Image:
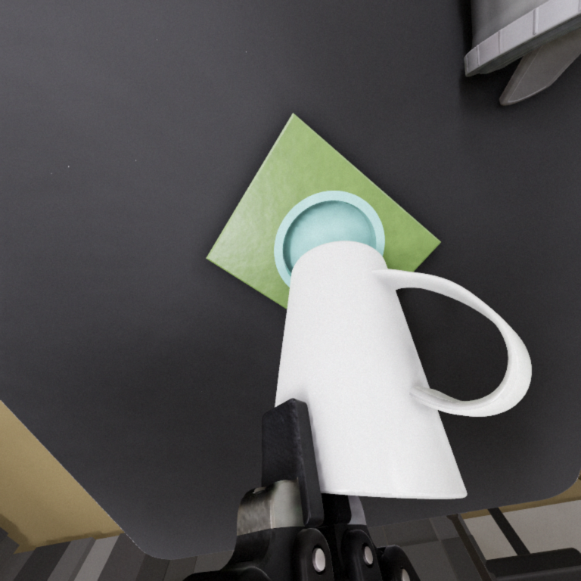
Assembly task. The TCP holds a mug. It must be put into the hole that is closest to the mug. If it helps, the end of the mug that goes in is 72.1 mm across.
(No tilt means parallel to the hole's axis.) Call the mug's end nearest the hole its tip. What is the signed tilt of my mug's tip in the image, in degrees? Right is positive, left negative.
3°
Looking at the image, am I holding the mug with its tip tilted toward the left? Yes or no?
No
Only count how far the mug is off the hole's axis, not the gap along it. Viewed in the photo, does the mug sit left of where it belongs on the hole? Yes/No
No
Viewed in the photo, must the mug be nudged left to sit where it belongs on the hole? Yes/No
Yes
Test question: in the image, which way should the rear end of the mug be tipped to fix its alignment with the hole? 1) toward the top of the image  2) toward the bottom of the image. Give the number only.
1
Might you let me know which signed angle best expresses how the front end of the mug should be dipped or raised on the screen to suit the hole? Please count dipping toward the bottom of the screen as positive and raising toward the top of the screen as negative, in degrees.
+31°
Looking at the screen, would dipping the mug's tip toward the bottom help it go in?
Yes
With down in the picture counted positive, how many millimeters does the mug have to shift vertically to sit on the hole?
-14 mm
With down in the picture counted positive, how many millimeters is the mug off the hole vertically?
14 mm
